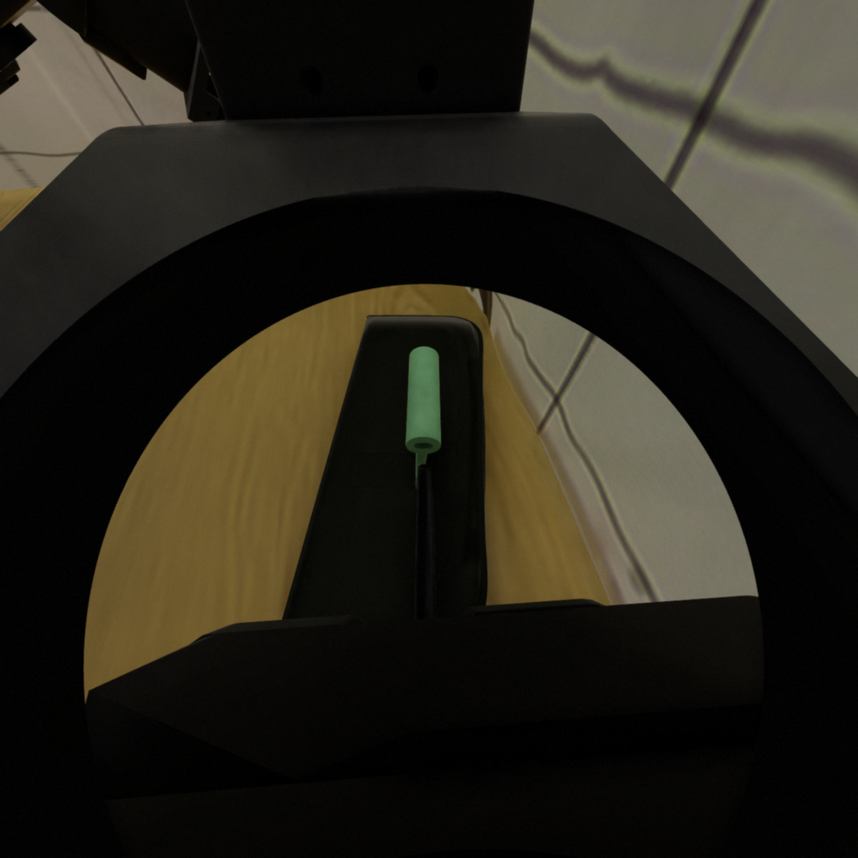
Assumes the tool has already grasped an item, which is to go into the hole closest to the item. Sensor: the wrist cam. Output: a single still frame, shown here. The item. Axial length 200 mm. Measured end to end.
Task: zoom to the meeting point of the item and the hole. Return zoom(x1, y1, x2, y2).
zoom(350, 390, 530, 570)
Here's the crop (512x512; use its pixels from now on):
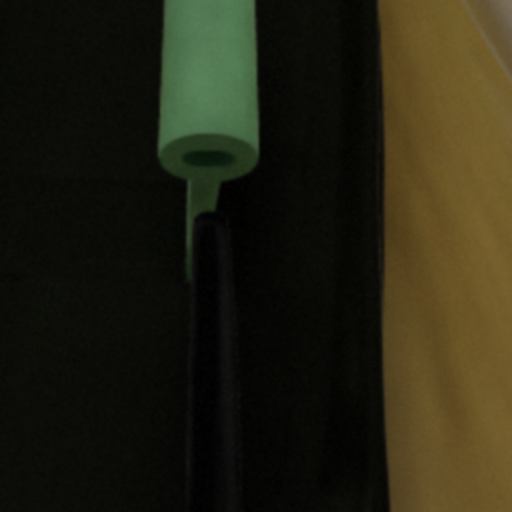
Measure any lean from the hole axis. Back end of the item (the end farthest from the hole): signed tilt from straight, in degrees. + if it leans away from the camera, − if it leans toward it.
15°
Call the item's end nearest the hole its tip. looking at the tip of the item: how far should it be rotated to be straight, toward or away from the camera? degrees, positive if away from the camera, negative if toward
+15°
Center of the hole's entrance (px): (208, 158)
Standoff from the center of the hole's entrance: 8.5 mm
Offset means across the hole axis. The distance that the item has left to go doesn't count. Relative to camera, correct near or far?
Far
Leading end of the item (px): (210, 211)
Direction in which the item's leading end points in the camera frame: [-0.01, -0.95, 0.30]
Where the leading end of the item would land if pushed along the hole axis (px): (210, 153)
